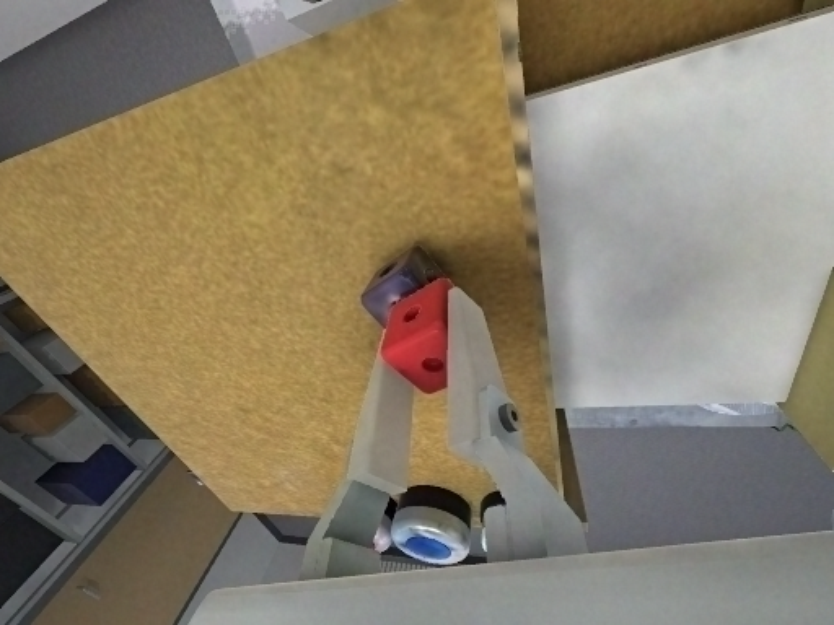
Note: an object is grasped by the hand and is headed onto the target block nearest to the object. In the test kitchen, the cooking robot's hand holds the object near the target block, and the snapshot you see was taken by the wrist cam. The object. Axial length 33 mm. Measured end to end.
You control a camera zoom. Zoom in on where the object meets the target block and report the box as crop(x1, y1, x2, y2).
crop(290, 190, 540, 440)
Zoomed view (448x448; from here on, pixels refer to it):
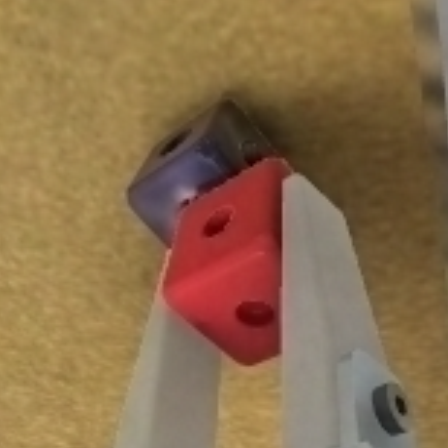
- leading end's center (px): (264, 218)
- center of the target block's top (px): (197, 216)
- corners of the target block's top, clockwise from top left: (119, 200), (203, 144), (278, 233), (192, 278)
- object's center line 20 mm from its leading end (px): (259, 273)
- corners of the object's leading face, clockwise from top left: (179, 206), (277, 148), (350, 231), (254, 277)
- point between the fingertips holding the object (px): (252, 231)
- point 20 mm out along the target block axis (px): (178, 259)
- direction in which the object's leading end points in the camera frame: [0.11, -0.66, 0.75]
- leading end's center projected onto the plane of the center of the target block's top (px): (267, 209)
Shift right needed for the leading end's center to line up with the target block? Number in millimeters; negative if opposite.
-18
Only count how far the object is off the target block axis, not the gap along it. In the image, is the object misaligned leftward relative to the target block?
No
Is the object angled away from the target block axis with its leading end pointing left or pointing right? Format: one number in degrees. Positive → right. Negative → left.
-7
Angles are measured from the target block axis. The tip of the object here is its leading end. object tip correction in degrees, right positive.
7
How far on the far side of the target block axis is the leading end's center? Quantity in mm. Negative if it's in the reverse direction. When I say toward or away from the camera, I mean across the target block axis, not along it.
-10
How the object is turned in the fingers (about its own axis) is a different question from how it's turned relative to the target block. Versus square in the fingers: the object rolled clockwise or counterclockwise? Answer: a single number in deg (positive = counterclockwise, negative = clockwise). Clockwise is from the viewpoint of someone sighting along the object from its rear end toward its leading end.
-2
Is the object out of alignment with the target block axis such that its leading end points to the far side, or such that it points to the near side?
near side
